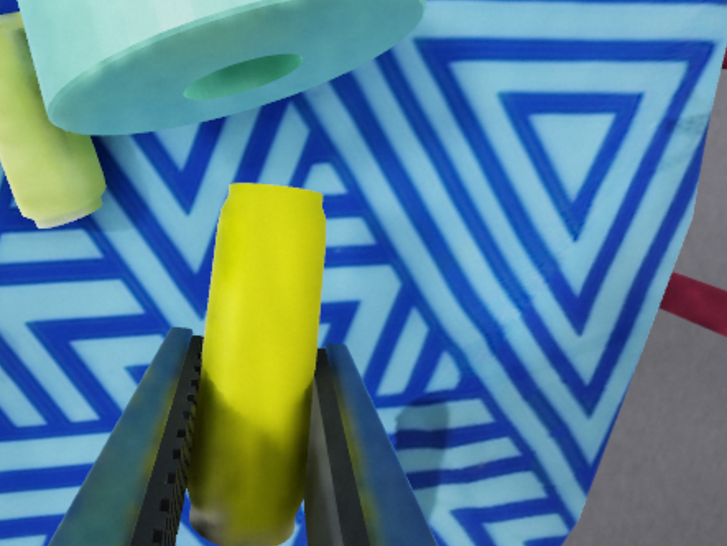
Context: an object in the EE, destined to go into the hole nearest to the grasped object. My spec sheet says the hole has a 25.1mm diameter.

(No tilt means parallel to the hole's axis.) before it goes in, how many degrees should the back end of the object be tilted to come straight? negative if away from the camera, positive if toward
-5°
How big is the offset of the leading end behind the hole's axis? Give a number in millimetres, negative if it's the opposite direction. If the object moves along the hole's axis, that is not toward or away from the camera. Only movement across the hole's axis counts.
-1.9
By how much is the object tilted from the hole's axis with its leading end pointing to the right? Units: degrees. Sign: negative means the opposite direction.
+23
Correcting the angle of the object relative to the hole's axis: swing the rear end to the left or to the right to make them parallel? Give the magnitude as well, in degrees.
23° right
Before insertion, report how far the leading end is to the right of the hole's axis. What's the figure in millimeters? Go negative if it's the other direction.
-0.4
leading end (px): (276, 190)
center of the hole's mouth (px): (243, 78)
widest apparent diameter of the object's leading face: 94 px
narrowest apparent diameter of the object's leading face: 9 px
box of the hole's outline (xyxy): [183, 54, 303, 99]
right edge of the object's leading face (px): (323, 195)
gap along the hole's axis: 23.5 mm
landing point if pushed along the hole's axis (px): (241, 76)
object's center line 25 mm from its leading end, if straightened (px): (315, 317)
